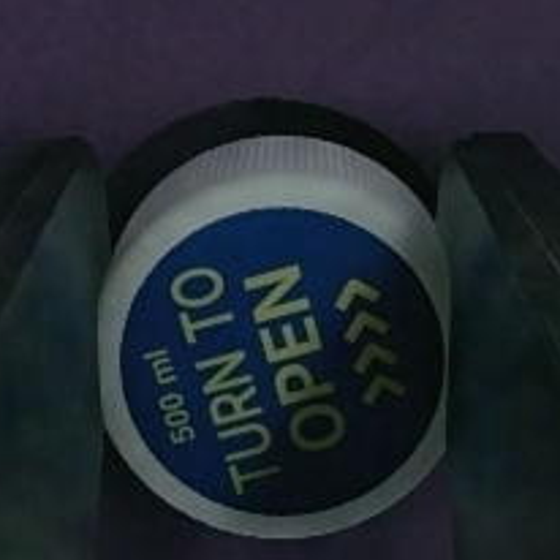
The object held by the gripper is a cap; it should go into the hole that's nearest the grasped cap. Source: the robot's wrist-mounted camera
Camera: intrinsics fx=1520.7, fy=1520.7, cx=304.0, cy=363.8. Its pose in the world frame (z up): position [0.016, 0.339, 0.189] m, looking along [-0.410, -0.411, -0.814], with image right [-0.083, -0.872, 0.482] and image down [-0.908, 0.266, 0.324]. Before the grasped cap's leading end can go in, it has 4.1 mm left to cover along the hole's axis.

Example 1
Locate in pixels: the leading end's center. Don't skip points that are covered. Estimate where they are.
[281, 309]
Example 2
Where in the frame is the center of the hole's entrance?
[268, 289]
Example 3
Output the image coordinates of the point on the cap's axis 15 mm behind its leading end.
[282, 363]
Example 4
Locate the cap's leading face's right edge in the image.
[456, 312]
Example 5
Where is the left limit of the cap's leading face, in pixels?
[106, 306]
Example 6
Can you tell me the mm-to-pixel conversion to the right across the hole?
11.3
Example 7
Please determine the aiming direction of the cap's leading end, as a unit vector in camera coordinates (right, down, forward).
[-0.02, -0.31, 0.95]
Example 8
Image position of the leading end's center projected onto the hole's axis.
[268, 307]
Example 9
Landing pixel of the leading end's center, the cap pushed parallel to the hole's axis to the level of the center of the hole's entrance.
[281, 292]
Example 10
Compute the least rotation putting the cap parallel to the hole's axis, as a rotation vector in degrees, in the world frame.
[-1, -6, 3]
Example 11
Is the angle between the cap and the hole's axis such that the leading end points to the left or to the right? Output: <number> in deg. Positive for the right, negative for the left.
0
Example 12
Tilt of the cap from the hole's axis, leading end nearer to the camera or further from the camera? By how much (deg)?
Further, 6°
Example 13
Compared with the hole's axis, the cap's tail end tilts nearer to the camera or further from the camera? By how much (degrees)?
Nearer, 6°
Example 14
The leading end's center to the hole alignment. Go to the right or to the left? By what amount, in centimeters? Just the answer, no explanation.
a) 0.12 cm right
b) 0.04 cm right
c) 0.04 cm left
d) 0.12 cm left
d
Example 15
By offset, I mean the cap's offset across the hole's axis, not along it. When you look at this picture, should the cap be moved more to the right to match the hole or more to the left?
left
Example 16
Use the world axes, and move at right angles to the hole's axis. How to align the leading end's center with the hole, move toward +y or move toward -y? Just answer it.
+y
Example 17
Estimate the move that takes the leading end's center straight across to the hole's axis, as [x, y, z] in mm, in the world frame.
[0.3, 1.0, -0.5]
